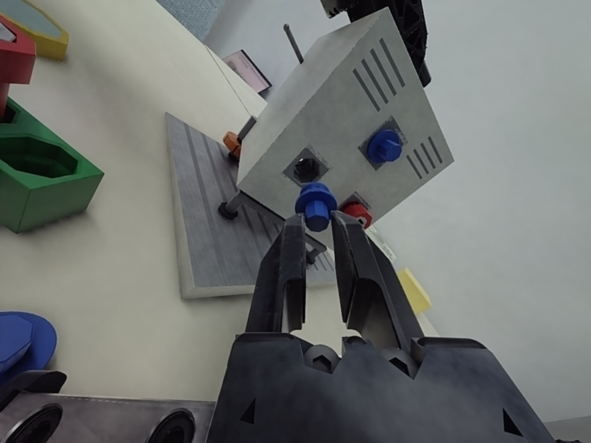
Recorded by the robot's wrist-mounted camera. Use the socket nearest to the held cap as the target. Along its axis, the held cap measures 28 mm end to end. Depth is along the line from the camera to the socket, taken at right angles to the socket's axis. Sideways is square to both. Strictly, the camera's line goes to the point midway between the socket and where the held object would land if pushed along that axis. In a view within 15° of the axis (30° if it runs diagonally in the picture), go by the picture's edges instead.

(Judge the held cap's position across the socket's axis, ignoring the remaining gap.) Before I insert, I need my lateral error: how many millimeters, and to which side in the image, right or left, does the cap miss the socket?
2 mm, left

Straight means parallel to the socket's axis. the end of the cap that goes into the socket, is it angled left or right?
right

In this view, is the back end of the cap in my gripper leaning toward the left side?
Yes
